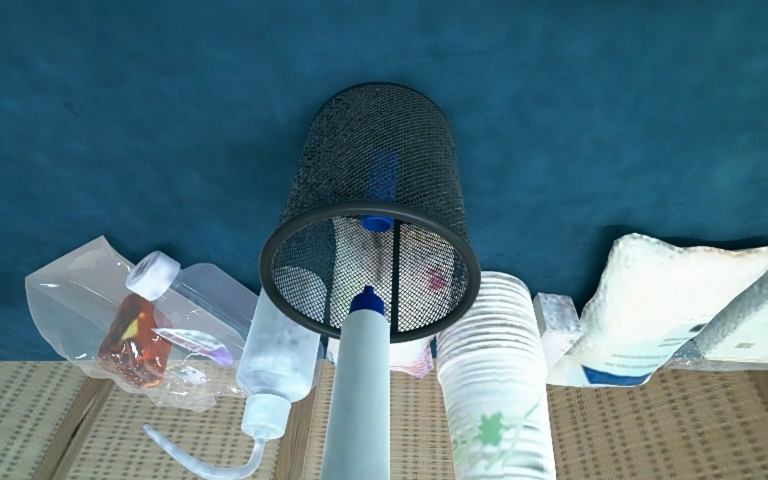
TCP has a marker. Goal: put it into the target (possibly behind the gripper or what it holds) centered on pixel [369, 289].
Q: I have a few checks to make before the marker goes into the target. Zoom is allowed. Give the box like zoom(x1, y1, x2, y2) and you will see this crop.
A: zoom(200, 30, 590, 420)
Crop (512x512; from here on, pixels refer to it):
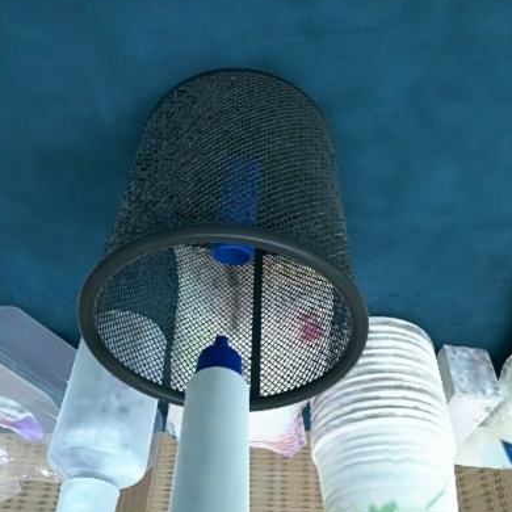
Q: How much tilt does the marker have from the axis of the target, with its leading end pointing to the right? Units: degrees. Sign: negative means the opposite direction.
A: -1
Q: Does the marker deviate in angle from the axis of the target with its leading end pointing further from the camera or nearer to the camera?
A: Further
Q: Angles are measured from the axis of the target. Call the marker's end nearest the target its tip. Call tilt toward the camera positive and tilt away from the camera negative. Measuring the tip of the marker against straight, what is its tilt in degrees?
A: -17°
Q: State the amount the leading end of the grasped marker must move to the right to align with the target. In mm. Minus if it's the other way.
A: 0.2
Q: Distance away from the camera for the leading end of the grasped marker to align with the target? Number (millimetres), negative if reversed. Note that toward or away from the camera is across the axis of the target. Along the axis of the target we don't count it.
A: 4.5
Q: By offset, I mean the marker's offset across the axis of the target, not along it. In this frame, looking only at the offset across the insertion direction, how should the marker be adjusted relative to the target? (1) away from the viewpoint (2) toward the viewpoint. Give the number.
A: 1
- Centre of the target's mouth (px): (222, 340)
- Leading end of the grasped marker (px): (221, 339)
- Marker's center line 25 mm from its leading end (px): (217, 395)
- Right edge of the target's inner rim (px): (353, 351)
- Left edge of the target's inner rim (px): (89, 329)
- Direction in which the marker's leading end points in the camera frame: [0.01, -0.49, 0.87]
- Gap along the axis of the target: 3.2 mm
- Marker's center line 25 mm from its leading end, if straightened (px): (214, 413)
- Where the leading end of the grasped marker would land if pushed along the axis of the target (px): (222, 331)
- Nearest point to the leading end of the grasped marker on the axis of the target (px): (221, 348)
